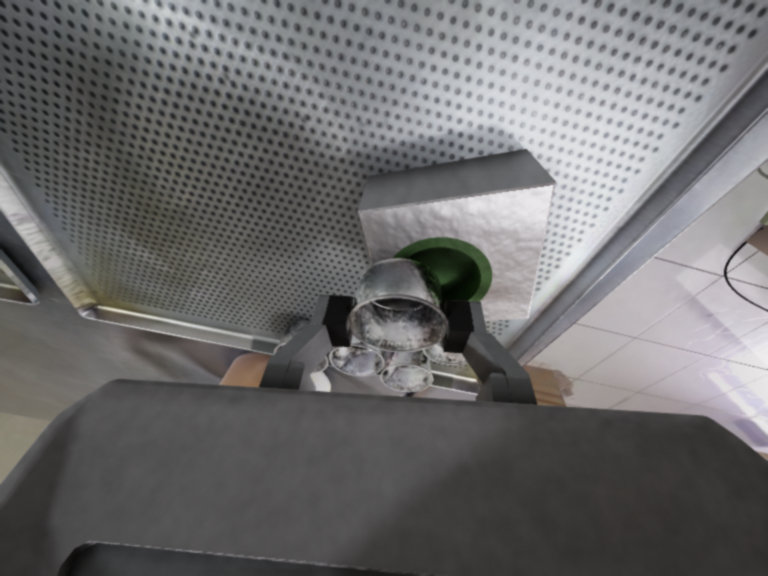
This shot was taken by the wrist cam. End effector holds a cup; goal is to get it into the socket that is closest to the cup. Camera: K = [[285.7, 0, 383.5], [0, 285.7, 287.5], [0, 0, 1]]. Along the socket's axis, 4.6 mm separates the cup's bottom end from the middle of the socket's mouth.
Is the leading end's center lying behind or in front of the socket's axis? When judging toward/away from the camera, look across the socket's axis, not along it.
in front

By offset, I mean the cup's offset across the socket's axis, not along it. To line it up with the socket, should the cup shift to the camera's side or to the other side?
the other side

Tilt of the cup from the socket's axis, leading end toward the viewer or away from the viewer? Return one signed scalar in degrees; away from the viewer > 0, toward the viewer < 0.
-6

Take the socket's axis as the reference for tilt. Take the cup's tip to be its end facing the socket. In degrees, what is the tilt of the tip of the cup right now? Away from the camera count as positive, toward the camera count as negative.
-6°
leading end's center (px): [399, 286]
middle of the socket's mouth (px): [436, 282]
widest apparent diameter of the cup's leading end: 81 px
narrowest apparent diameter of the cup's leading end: 54 px
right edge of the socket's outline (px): [480, 281]
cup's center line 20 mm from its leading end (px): [397, 320]
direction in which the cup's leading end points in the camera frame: [0.07, -0.75, 0.66]
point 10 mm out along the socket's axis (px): [438, 296]
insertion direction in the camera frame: [0.08, -0.68, 0.73]
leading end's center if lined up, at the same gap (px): [437, 288]
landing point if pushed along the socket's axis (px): [399, 280]
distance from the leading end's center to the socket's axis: 18.2 mm
